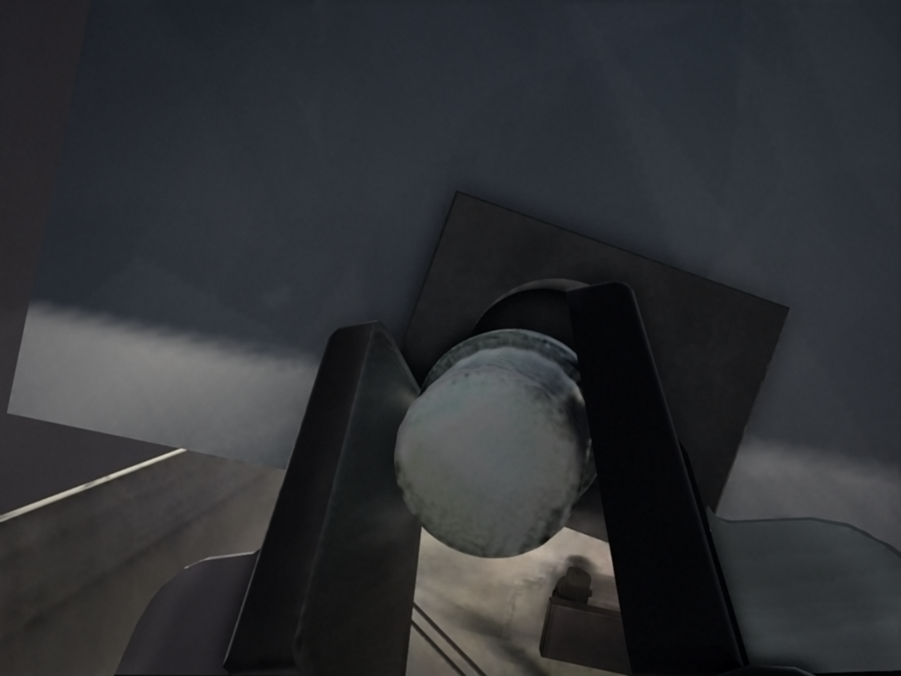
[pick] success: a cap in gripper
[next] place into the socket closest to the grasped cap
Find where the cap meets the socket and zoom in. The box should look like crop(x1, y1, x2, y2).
crop(260, 136, 800, 676)
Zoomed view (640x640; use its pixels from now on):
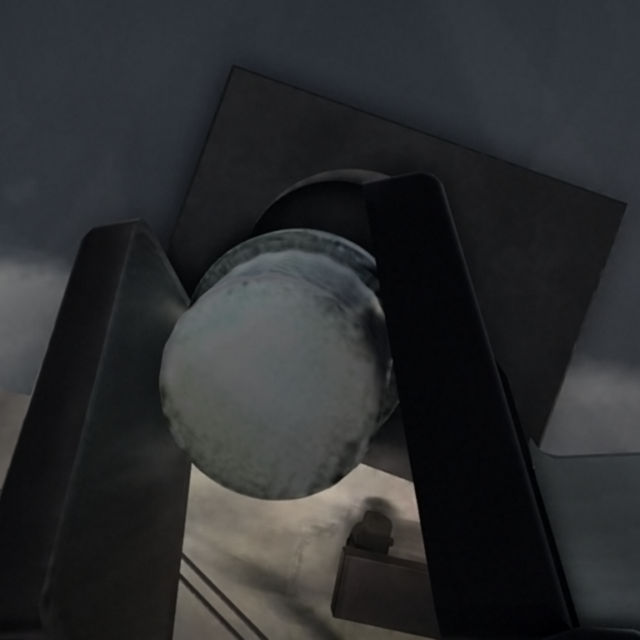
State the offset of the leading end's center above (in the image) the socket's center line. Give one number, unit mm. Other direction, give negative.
-6
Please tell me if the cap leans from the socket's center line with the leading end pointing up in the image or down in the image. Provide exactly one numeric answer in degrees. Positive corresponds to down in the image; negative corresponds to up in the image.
-4
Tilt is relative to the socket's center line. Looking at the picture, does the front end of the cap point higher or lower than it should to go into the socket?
higher
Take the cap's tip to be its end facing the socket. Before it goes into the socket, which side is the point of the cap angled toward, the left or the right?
It's angled toward the right.
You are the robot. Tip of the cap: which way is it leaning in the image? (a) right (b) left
a
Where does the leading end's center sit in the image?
[300, 333]
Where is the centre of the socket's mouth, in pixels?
[350, 278]
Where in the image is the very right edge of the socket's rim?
[460, 278]
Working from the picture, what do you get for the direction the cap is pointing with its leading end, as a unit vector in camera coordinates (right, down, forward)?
[0.23, -0.06, 0.97]
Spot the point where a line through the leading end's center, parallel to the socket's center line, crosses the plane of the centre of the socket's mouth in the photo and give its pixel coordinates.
[297, 328]
